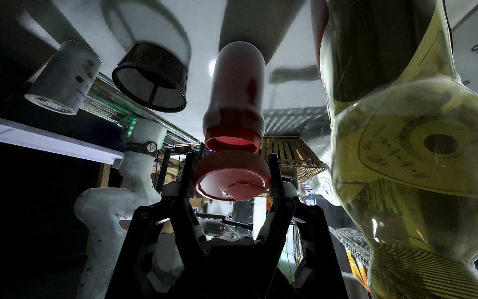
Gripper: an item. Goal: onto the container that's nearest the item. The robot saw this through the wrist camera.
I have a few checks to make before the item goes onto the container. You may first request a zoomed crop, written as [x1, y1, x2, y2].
[160, 70, 300, 210]
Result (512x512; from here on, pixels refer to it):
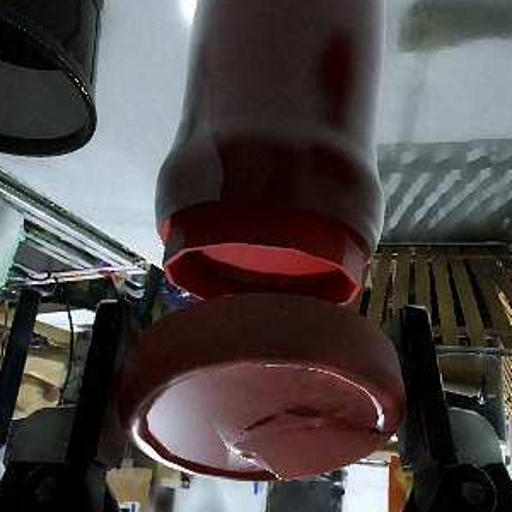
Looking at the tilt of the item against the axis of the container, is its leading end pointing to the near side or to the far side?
far side
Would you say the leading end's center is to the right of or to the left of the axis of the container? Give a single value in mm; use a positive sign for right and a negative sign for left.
3.2
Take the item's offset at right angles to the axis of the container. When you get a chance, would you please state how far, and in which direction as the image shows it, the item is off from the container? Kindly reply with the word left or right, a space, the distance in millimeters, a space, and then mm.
right 3.2 mm
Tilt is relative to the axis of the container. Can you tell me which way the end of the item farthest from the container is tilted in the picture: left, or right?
Right
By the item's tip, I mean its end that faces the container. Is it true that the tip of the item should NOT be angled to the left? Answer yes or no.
yes
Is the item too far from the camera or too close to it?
Too close to the camera, by 18.3 mm.
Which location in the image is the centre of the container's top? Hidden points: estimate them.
[261, 285]
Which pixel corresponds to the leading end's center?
[263, 379]
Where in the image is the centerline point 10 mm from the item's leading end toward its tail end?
[263, 416]
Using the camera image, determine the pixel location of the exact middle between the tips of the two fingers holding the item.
[265, 290]
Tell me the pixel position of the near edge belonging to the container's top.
[264, 245]
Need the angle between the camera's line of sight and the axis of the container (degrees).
70.4
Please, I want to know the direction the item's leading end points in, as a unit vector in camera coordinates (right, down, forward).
[-0.04, -0.75, 0.66]
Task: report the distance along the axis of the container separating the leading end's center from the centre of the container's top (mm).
30.6
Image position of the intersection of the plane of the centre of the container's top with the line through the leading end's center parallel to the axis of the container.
[275, 262]
